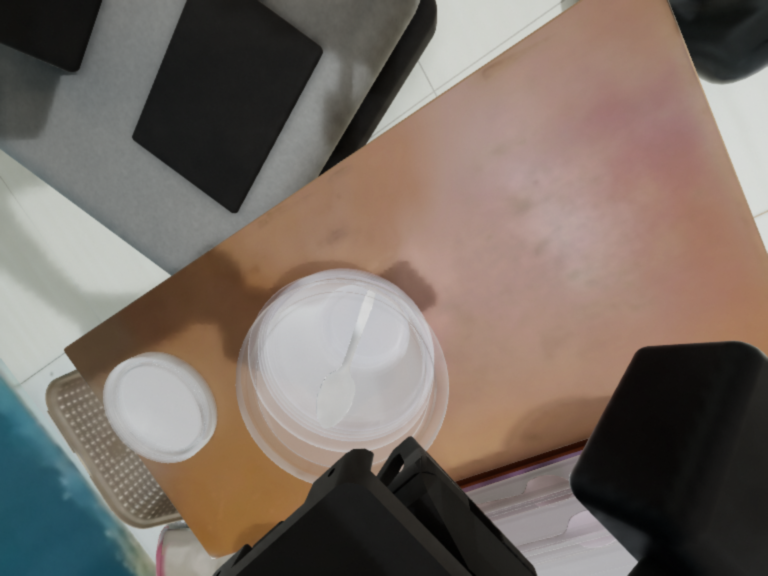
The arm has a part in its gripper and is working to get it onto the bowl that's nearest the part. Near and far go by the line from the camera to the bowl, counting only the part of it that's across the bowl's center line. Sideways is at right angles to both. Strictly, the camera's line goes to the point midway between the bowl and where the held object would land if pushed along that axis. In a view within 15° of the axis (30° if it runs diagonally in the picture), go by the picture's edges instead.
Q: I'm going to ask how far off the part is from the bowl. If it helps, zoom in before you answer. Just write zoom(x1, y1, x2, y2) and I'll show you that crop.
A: zoom(100, 140, 500, 540)
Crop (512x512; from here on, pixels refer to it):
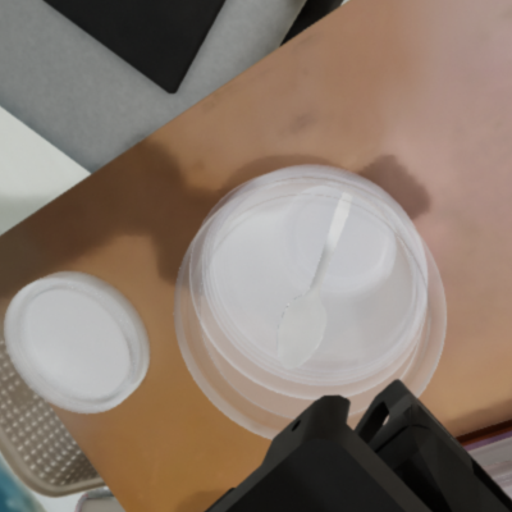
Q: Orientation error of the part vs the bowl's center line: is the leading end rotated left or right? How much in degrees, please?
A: 1° left
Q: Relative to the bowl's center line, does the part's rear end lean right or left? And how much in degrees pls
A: 1° right
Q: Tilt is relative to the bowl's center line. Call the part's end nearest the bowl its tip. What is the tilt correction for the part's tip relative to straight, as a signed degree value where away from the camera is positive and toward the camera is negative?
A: -9°
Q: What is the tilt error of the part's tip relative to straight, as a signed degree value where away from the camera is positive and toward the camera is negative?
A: +9°
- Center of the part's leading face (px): [310, 310]
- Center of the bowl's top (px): [301, 293]
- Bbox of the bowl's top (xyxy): [188, 172, 426, 401]
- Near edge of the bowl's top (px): [363, 191]
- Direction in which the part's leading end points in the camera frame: [0.06, -0.08, 0.99]
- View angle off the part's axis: 25°
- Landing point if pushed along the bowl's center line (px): [316, 300]
